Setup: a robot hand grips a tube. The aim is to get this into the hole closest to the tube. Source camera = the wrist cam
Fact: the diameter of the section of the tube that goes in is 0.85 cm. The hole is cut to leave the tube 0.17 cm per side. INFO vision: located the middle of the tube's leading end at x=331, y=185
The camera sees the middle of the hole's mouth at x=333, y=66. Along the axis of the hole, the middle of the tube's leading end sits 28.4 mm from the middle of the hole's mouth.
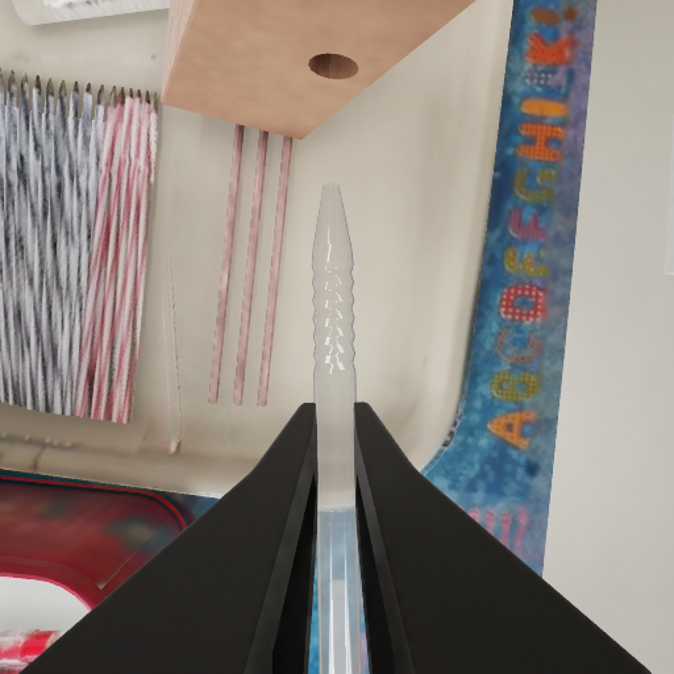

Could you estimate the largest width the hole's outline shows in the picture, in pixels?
50 px
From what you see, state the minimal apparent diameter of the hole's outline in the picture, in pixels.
25 px
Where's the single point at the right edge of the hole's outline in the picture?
x=358, y=70
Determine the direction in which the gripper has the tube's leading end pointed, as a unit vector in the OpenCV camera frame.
[-0.02, -1.00, 0.00]
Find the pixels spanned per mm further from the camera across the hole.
2.2
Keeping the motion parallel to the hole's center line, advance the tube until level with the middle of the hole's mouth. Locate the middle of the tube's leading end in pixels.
x=343, y=59
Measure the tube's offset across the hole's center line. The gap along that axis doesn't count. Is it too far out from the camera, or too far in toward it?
Too far in toward the camera, 4.1 mm.
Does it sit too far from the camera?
No.
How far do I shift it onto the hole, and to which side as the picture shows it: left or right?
2.1 mm to the left
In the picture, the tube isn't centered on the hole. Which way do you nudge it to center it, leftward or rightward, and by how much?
Leftward, 2.1 mm
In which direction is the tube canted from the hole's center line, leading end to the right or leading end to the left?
Left
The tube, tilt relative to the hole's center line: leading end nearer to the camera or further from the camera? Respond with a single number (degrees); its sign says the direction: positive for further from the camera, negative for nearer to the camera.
1.1
